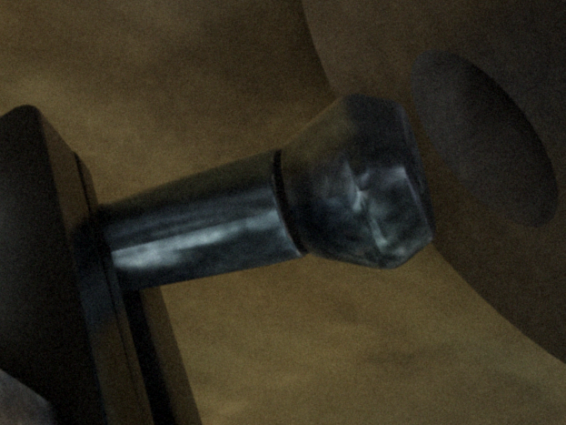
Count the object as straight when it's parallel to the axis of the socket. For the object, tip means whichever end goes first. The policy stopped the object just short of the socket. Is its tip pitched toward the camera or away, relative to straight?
Its tip is pitched toward the camera.
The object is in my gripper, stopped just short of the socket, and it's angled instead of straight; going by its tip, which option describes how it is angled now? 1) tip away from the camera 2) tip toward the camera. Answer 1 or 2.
2
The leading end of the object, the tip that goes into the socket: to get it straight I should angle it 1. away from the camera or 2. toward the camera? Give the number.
1
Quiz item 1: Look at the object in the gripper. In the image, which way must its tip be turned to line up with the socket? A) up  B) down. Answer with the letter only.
A
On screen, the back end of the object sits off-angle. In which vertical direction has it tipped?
Up
